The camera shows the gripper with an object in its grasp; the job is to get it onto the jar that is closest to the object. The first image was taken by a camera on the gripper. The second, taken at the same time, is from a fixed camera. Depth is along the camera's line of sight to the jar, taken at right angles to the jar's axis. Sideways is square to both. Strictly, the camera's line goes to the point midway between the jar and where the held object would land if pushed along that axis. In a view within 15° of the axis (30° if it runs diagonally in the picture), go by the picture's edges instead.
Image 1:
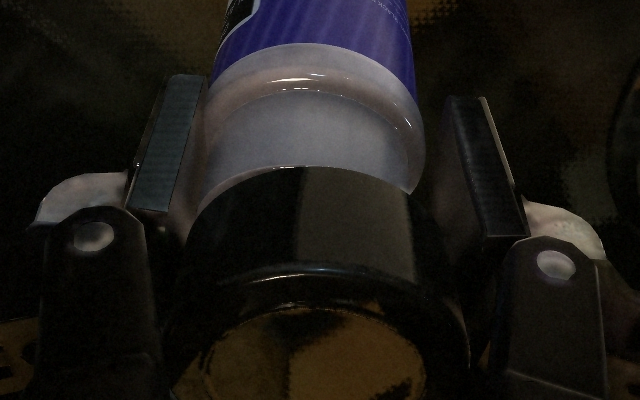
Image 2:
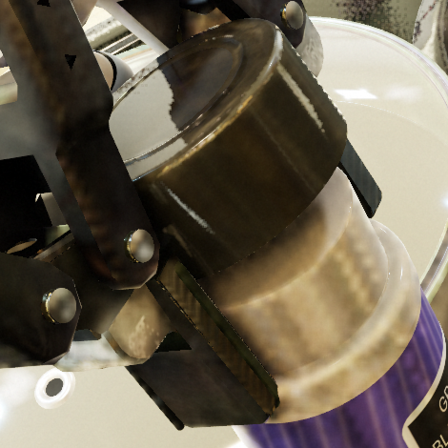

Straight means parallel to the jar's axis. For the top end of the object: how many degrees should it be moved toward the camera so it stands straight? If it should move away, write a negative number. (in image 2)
+9°
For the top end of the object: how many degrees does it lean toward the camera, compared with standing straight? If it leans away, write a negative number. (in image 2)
-9°
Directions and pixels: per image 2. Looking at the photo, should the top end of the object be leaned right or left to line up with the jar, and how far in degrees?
Right, 8°
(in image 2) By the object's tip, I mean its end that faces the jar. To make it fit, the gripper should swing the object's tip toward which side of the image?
Left
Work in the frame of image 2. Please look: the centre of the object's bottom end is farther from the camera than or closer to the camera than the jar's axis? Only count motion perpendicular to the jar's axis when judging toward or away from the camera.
farther
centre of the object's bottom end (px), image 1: (316, 272)
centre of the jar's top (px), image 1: (303, 241)
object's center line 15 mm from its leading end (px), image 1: (314, 345)
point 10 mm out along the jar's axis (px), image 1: (300, 291)
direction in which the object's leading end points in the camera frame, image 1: [0.01, -0.62, 0.78]
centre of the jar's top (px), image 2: (249, 227)
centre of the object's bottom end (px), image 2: (239, 190)
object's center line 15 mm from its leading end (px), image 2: (187, 127)
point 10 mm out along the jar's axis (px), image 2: (225, 185)
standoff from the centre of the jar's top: 6.4 mm
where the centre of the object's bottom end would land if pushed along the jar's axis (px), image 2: (254, 217)
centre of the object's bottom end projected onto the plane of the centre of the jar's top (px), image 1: (318, 241)
